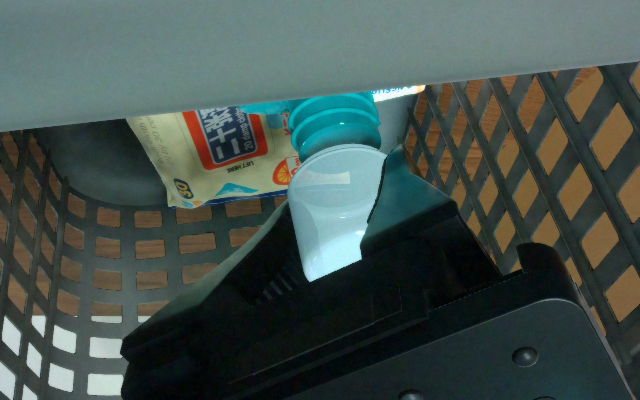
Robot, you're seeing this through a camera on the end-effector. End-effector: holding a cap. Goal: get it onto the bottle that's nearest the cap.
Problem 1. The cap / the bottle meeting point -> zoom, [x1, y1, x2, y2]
[220, 110, 470, 360]
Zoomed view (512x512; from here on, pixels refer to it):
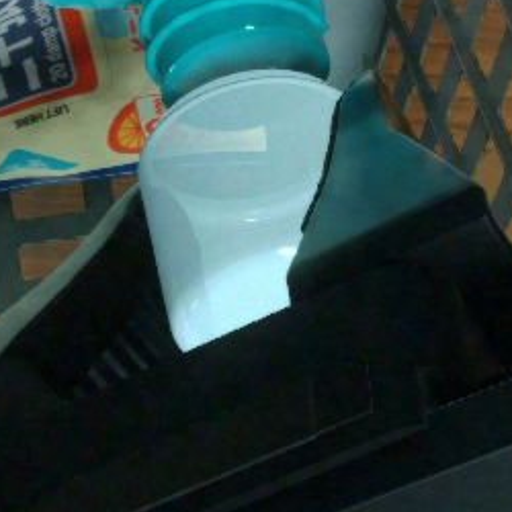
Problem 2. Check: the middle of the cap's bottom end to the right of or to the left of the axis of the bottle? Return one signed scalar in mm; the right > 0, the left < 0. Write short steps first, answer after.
Leading end at (249,138), bottle at (247,86)
Gap along the axis ≈ 9.0 mm
Pushed straight on, it lands at (237,89)
Its miss has a component of 10.3 px to the left
Scale that way ≈ 6.61 px/mm
Offset = 10.3 / 6.61 = 1.6 mm
Answer: -1.6
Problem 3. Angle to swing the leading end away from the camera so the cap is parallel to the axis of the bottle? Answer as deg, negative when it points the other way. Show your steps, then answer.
If it were straight, the cap would be seen about 58° from end-on
It's seen about 52° from end-on
Its rear end leans 58 - 52 = 6° nearer to the camera, so its leading end points further from the camera
Answer: -6
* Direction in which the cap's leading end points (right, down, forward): [-0.17, -0.79, 0.60]
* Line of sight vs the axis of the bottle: 56°
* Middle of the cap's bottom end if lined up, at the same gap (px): (259,135)
